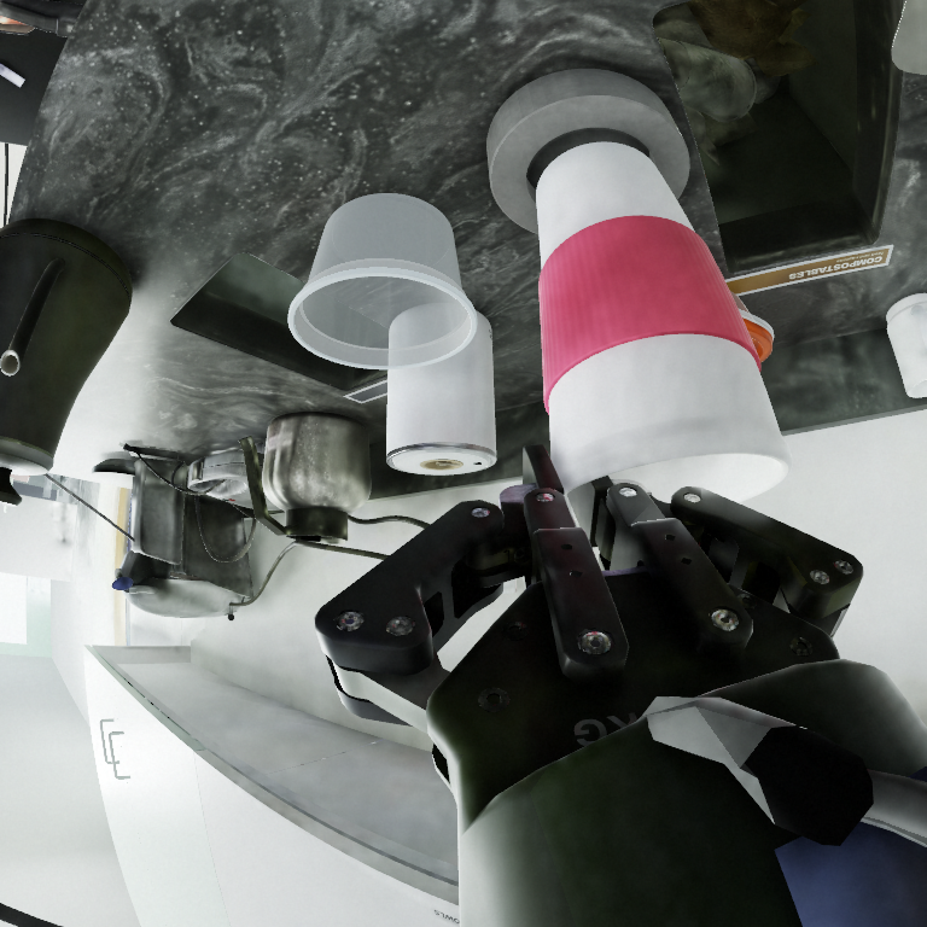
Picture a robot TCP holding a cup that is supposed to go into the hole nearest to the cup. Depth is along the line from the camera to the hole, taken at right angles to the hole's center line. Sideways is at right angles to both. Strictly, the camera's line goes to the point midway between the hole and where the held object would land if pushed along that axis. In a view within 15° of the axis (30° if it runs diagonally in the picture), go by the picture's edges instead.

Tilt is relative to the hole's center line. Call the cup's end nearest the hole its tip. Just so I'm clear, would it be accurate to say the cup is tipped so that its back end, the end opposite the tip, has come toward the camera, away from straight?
Yes
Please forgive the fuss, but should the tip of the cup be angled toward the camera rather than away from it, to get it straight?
Yes
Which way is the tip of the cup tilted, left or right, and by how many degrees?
Left, 2 degrees
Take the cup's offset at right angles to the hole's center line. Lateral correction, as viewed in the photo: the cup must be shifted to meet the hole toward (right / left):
Left
